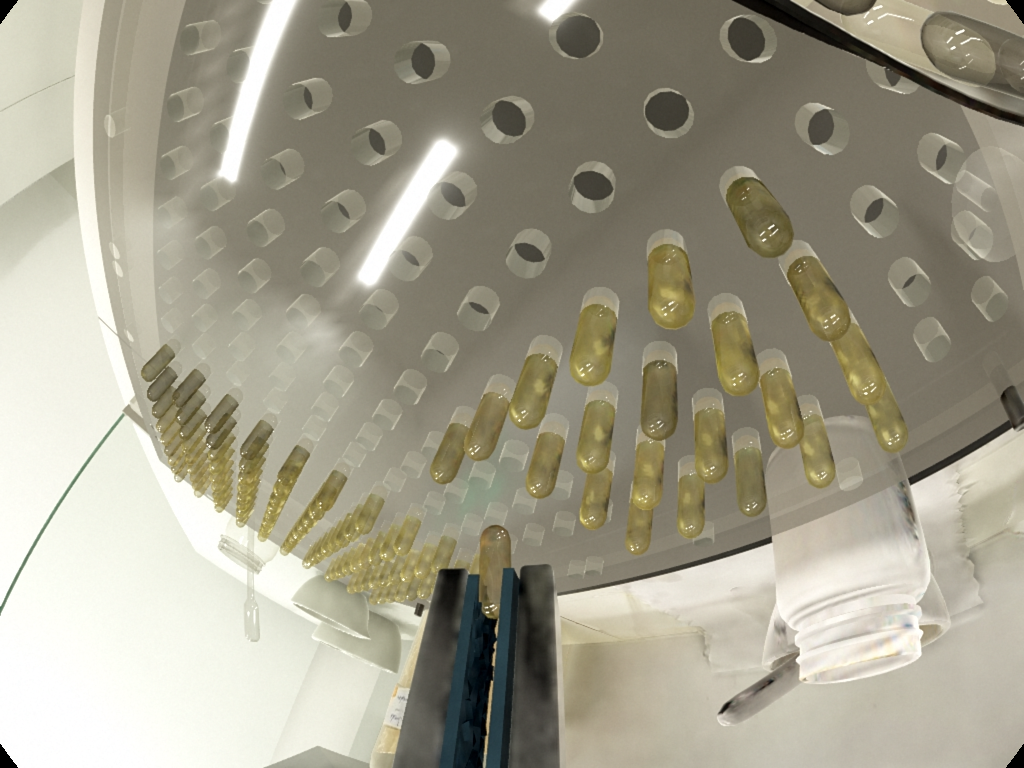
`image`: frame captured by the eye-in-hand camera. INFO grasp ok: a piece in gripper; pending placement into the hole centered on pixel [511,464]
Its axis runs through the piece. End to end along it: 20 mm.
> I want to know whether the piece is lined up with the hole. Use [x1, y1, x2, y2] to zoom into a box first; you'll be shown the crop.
[350, 410, 660, 720]
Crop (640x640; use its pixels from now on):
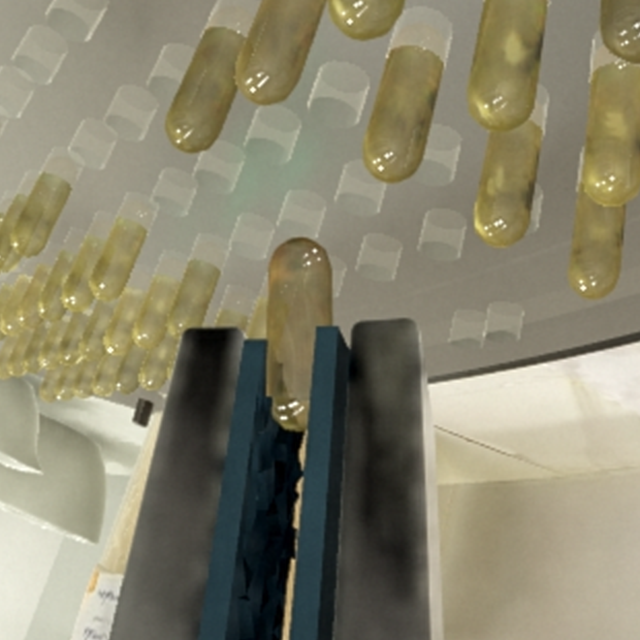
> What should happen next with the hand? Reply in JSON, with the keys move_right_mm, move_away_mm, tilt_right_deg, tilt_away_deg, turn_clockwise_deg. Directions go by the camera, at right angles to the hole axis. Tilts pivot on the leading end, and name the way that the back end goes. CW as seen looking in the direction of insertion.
{"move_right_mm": -0.8, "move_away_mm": 8.4, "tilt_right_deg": -15, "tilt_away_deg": 3, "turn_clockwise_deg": 0}
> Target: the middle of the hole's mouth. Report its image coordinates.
(333, 112)
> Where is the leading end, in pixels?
(300, 239)
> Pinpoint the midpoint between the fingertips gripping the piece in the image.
(314, 385)
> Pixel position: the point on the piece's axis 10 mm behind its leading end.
(300, 334)
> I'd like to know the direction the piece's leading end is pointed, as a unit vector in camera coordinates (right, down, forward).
[-0.02, -0.71, 0.71]
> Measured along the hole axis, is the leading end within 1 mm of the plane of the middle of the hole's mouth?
No
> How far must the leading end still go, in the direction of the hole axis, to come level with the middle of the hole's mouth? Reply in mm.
21.0 mm
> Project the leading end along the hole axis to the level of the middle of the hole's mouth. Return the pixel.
(351, 75)
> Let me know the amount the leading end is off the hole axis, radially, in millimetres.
8.4
